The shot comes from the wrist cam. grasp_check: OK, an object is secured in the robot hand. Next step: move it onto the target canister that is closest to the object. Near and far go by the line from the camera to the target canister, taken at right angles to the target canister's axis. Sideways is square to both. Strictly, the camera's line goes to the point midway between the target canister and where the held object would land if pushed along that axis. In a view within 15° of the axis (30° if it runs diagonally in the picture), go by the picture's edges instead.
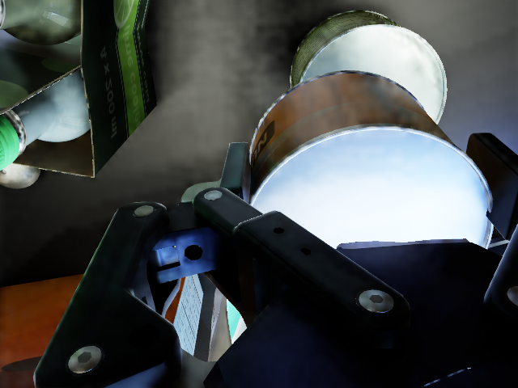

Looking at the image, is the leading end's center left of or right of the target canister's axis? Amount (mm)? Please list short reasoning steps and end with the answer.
Leading end at (340, 161), target canister at (370, 103)
Gap along the axis ≈ 55.9 mm
Pushed straight on, it lands at (326, 119)
Its miss has a component of 46.7 px left
Scale that way ≈ 1.8 px/mm
Offset = 46.7 / 1.8 = 25.9 mm
Answer: left, 25.9 mm
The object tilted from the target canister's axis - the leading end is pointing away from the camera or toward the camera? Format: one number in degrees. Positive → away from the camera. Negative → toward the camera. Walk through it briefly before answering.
If it were straight, the object would be seen about 27° from end-on
It's seen about 28° from end-on
Its tail end leans 28 - 27 = 1° away from the camera, so its leading end points toward the camera
Answer: -1
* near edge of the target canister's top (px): (338, 34)
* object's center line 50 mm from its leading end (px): (359, 222)
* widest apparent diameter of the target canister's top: 159 px
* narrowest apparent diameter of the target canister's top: 139 px
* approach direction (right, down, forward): [0.02, -0.50, 0.87]
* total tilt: 1 degree
